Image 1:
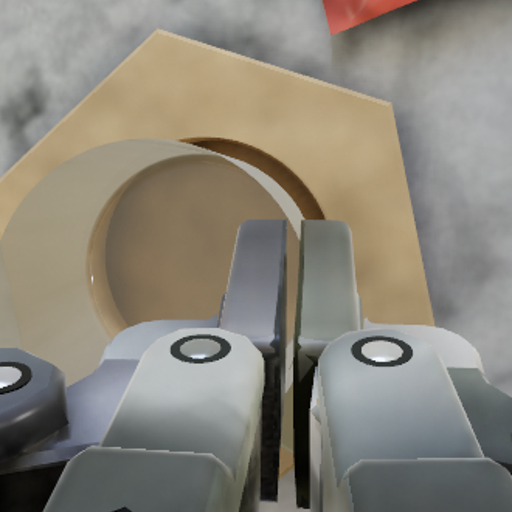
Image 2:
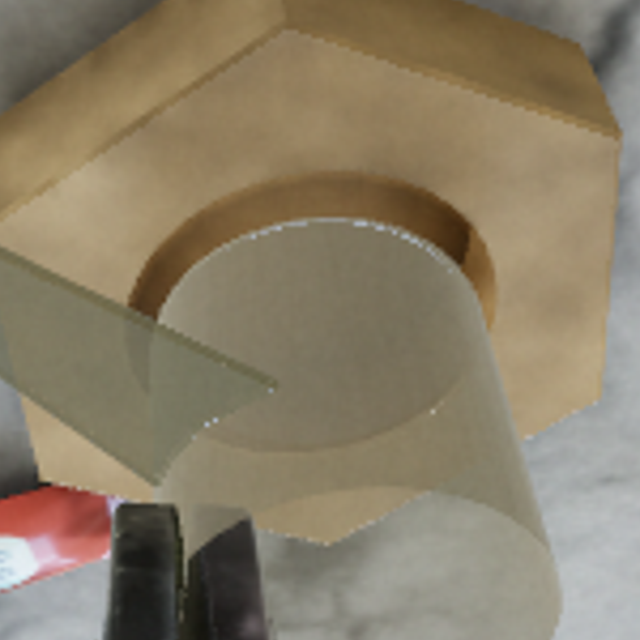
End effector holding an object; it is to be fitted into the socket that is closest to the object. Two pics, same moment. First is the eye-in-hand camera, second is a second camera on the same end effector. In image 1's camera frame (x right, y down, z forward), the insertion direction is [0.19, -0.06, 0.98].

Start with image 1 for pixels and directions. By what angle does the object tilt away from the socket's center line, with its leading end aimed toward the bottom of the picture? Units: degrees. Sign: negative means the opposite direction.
1

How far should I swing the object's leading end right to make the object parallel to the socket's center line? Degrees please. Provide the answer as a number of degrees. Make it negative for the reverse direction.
3

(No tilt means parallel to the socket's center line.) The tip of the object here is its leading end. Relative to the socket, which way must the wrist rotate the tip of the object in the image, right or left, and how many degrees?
Right, 3 degrees
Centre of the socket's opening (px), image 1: (204, 266)
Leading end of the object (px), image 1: (200, 268)
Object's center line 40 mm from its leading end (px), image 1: (157, 295)
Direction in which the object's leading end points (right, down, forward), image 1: [0.15, -0.05, 0.99]
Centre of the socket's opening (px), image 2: (311, 322)
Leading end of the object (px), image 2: (315, 339)
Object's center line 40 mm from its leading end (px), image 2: (350, 573)
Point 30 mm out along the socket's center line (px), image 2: (347, 486)
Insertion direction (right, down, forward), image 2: [-0.10, -0.69, 0.72]
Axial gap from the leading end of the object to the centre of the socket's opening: 3.4 mm
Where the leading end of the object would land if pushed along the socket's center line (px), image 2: (311, 322)
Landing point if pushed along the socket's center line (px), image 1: (204, 266)
